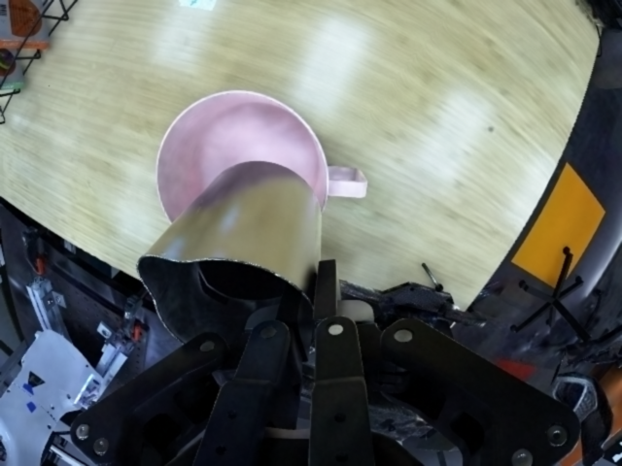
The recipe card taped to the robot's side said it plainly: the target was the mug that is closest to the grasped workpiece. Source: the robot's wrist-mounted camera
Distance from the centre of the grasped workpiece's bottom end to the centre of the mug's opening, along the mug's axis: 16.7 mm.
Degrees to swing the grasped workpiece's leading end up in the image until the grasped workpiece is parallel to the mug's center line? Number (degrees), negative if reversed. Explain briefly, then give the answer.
Leading end at (260, 217)
50 mm back along its center line: (246, 269)
If it were straight, that would be at (242, 256)
The difference has a component of 13.6 px down in the image
At about 1.82 px/mm, that's 13.6 / 1.82 = 7.5 mm
Its rear end leans asin(7.5 / 50) = 9° that way, so its leading end points up in the image
Final answer: -9

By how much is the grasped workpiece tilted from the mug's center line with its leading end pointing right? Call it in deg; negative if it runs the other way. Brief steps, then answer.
Leading end at (260, 217)
50 mm back along its center line: (246, 269)
If it were straight, that would be at (242, 256)
The difference has a component of 2.6 px right
At about 2.02 px/mm, that's 2.6 / 2.02 = 1.3 mm
Its rear end leans asin(1.3 / 50) = 1° that way, so its leading end points left
Final answer: -1

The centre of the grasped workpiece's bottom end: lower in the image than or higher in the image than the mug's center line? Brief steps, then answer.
Leading end at (260, 217), mug at (235, 184)
Gap along the axis ≈ 16.7 mm
Pushed straight in, it lands at (264, 208)
Its miss has a component of 24.1 px down in the image
Scale that way ≈ 1.41 px/mm
Offset = 24.1 / 1.41 = 17.1 mm
Final answer: lower

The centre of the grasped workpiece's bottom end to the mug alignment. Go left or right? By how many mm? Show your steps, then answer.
Leading end at (260, 217), mug at (235, 184)
Gap along the axis ≈ 16.7 mm
Pushed straight in, it lands at (264, 208)
Its miss has a component of 28.0 px right
Scale that way ≈ 1.43 px/mm
Offset = 28.0 / 1.43 = 19.6 mm
Final answer: left, 19.6 mm

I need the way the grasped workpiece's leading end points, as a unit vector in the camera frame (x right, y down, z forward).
[-0.01, -0.55, 0.84]
